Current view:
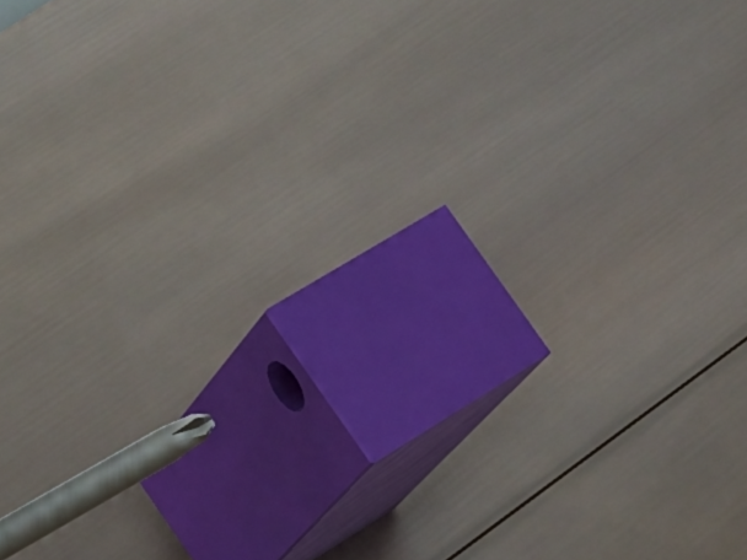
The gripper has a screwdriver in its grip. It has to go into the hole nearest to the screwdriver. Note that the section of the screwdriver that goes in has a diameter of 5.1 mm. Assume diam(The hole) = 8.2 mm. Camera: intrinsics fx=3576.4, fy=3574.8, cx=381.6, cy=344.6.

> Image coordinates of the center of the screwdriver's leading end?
(211, 419)
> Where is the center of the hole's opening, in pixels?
(285, 386)
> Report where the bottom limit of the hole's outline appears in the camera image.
(300, 411)
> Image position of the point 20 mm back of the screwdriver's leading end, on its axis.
(99, 483)
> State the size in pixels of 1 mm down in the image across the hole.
7.0
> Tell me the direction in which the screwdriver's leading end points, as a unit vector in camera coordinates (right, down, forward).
[0.76, -0.44, 0.48]
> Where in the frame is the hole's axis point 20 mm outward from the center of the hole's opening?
(177, 451)
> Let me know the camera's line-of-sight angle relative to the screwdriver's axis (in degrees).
64
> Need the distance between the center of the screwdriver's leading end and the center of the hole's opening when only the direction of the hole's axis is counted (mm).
13
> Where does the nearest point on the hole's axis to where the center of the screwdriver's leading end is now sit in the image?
(214, 429)
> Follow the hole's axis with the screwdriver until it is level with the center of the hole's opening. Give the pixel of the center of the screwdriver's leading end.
(283, 376)
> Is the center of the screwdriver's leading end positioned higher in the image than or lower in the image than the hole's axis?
higher
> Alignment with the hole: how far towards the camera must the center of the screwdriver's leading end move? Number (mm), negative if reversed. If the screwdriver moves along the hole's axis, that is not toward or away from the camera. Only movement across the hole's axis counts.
-1
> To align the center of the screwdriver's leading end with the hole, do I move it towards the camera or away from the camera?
away
